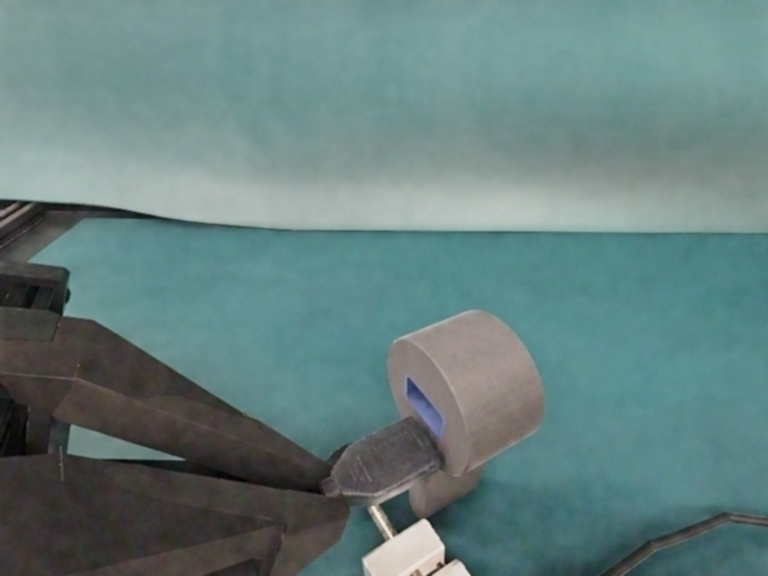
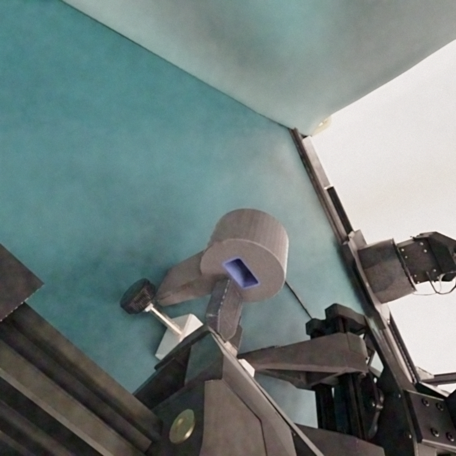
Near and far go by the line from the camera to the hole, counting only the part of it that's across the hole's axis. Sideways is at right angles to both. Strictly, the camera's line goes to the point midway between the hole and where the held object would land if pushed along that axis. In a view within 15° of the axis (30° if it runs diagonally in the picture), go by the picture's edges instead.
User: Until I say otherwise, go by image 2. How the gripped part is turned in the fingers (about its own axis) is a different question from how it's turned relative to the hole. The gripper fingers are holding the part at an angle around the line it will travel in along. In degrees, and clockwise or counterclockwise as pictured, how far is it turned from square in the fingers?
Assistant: 16 degrees, clockwise

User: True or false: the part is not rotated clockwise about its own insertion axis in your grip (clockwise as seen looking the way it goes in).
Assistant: False

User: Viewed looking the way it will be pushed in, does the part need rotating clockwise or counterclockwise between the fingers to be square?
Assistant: counterclockwise

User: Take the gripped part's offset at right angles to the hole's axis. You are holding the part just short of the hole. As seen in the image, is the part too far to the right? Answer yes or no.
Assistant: No

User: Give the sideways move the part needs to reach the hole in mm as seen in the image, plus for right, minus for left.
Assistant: +3 mm

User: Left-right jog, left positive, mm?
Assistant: -3 mm

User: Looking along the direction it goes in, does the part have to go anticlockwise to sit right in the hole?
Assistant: Yes

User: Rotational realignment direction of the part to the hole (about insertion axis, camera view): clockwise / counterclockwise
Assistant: counterclockwise

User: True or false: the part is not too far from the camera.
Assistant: False

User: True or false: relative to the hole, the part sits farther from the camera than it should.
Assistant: True
